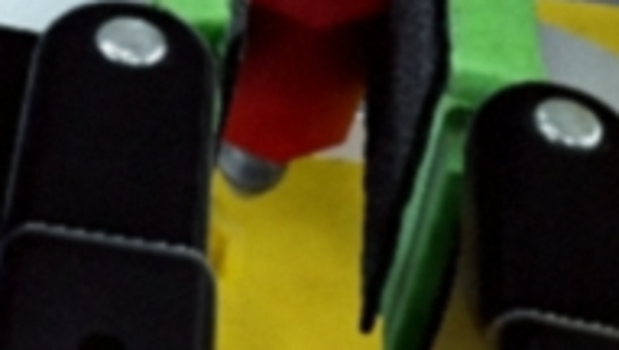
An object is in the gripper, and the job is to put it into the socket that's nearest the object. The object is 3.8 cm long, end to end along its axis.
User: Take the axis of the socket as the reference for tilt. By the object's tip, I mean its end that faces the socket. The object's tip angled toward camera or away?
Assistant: toward
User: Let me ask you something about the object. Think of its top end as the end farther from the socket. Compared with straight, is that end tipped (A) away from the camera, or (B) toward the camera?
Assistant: A
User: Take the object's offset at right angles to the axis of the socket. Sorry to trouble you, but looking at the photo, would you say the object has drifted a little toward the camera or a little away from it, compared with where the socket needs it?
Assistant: away
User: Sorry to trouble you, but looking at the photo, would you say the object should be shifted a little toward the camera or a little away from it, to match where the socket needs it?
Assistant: toward
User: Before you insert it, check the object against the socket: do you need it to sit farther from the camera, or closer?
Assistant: Closer
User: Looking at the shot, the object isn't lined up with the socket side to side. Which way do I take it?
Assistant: Left
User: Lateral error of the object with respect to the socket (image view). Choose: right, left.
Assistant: Right
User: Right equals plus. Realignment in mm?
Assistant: -4.0 mm
